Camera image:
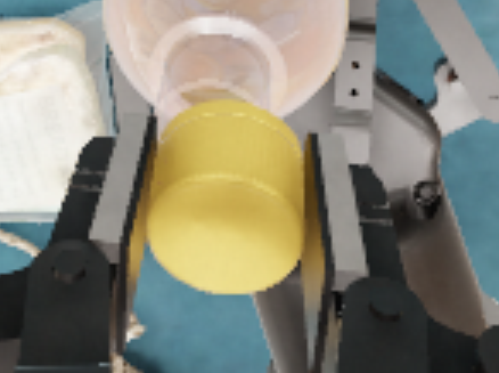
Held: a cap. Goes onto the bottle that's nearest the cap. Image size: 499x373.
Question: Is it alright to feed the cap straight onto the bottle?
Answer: Not yet. Tilt the cap's rear end 5 deg nearer to the camera, pivoting on its leading end. Move the cap 4 mm to the left and 4 mm nearer to the camera. Then slide it straight on.

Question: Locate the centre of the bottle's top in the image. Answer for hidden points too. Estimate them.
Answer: (210, 132)

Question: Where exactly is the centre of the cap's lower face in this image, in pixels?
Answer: (229, 159)

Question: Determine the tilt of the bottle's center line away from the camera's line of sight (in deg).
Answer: 37

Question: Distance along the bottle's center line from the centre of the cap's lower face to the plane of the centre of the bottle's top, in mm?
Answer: 3 mm

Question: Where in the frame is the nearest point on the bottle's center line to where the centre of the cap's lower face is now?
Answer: (210, 141)

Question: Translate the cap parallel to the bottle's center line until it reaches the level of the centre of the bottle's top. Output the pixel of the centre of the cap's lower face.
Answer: (229, 150)

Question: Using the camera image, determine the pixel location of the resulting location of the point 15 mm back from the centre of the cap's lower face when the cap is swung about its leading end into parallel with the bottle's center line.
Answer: (226, 212)
